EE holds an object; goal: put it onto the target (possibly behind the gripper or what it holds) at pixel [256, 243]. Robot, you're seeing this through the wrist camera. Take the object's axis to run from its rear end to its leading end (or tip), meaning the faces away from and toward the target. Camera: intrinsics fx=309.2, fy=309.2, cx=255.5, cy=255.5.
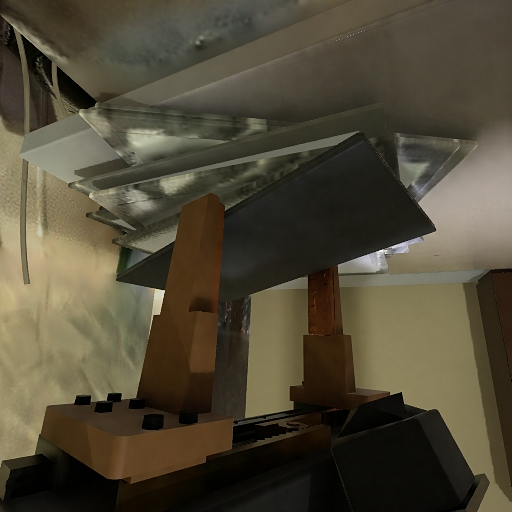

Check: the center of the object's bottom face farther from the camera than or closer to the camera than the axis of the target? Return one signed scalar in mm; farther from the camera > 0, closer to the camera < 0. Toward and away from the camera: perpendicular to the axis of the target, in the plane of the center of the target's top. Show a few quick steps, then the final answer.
Leading end at (263, 251), target at (256, 243)
Gap along the axis ≈ 9.6 mm
Pushed straight on, it lands at (264, 229)
Its miss has a component of 14.3 px closer to the camera
Scale that way ≈ 0.8 px/mm
Offset = 14.3 / 0.8 = 17.9 mm
Answer: -17.9
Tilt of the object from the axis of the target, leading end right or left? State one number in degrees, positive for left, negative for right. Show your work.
Leading end at (263, 251)
10 mm back along its center line: (266, 274)
If it were straight, that would be at (262, 275)
The difference has a component of 3.1 px right
At about 2.51 px/mm, that's 3.1 / 2.51 = 1.2 mm
Its rear end leans asin(1.2 / 10) = 7° that way, so its leading end points left
Answer: 7
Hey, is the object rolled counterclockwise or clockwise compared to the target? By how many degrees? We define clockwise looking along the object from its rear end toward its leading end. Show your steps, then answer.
Across its leading end, its midline runs from (179, 288) to (407, 188)
Matched to the target, that would run from (179, 288) to (407, 188)
So it's rolled about 0°
Answer: 0°
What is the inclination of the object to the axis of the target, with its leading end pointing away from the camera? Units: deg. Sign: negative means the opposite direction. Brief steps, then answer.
Leading end at (263, 251)
10 mm back along its center line: (266, 274)
If it were straight, that would be at (262, 275)
The difference has a component of 0.7 px closer to the camera
At about 0.61 px/mm, that's 0.7 / 0.61 = 1.1 mm
Its rear end leans asin(1.1 / 10) = 6° that way, so its leading end points farther from the camera
Answer: 6
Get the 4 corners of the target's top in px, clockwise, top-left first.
(110, 244), (331, 150), (423, 243), (229, 277)
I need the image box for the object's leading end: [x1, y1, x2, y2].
[115, 129, 434, 298]
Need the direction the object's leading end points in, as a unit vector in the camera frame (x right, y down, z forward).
[-0.09, -0.91, 0.40]
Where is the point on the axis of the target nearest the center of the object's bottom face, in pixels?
(256, 263)
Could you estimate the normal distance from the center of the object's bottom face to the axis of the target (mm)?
18.2 mm
